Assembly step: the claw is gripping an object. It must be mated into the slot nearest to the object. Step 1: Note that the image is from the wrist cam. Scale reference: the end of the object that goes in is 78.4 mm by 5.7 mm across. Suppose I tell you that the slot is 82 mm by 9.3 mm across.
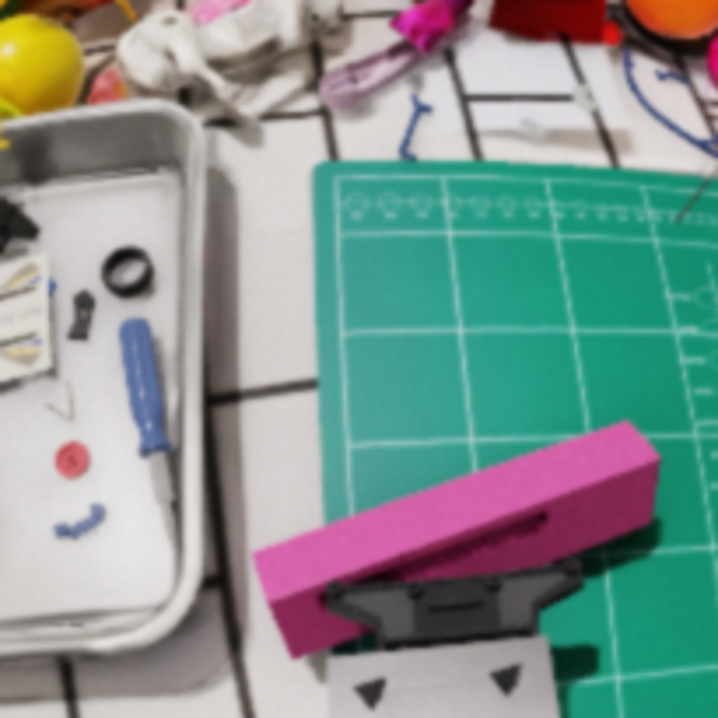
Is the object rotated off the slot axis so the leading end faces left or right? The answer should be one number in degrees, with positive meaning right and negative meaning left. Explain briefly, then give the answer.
Leading end at [453, 574]
20 mm back along its center line: [457, 627]
If it were straight, that would be at [479, 622]
The difference has a component of 21.9 px left
At about 3.44 px/mm, that's 21.9 / 3.44 = 6.4 mm
Its tail end leans asin(6.4 / 20) = 19° that way, so its leading end points right
Final answer: 19
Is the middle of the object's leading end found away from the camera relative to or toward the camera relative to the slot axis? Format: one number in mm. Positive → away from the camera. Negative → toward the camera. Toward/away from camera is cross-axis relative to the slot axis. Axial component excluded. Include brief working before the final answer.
Leading end at [453, 574], slot at [436, 560]
Gap along the axis ≈ 15.9 mm
Pushed straight in, it lands at [434, 540]
Its miss has a component of 18.9 px toward the camera
Scale that way ≈ 1.98 px/mm
Offset = 18.9 / 1.98 = 9.5 mm
Final answer: -9.5
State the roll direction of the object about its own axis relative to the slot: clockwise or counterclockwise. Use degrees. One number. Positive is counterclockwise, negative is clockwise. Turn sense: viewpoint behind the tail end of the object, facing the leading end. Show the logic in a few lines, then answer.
Across its leading end, its midline runs from [328, 586] to [578, 562]
Matched to the slot, that would run from [328, 587] to [578, 561]
So it's rolled about 0°
Final answer: 0
